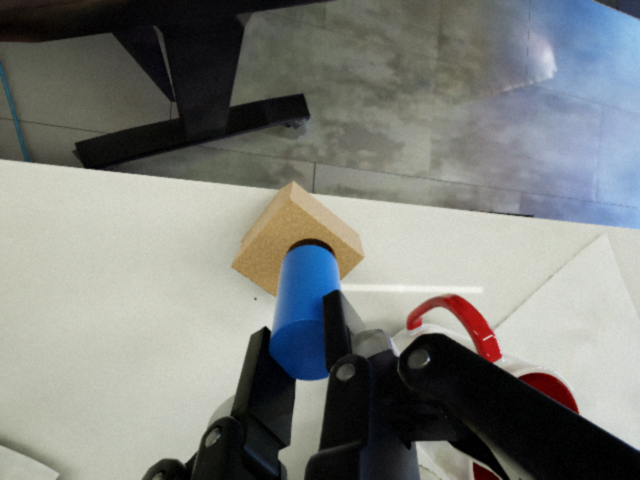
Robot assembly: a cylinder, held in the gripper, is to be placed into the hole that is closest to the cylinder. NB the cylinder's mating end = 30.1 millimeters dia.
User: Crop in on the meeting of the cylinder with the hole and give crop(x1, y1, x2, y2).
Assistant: crop(220, 170, 460, 410)
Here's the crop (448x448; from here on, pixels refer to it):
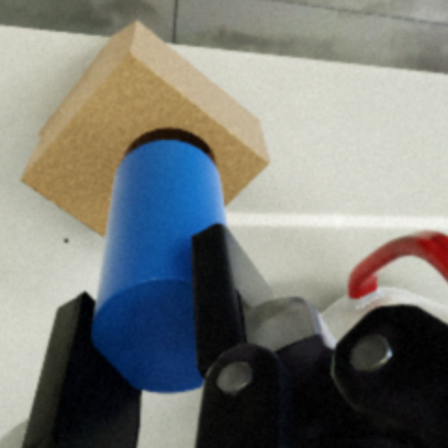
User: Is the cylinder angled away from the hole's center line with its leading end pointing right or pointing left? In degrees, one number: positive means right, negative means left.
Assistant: -1
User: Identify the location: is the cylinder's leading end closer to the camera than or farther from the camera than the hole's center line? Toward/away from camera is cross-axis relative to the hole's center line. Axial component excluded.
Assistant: Closer
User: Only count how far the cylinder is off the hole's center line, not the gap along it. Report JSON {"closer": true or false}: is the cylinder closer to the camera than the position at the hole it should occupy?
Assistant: {"closer": true}
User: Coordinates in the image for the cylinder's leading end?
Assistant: (167, 188)
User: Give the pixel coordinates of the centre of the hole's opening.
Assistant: (168, 172)
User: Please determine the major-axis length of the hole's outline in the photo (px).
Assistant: 98 px
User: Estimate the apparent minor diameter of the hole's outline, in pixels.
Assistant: 87 px
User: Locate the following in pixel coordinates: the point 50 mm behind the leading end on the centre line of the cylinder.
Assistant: (166, 311)
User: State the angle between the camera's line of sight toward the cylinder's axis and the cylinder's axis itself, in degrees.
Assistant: 30 deg
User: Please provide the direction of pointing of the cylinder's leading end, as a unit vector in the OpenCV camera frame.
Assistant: [-0.02, -0.43, 0.90]
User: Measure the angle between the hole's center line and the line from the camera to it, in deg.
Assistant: 29 deg
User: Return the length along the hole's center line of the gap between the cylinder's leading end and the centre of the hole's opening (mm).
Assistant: 25.1 mm
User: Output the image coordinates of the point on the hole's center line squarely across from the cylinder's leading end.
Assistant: (167, 215)
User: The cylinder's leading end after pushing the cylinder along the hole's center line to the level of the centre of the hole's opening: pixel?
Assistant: (168, 147)
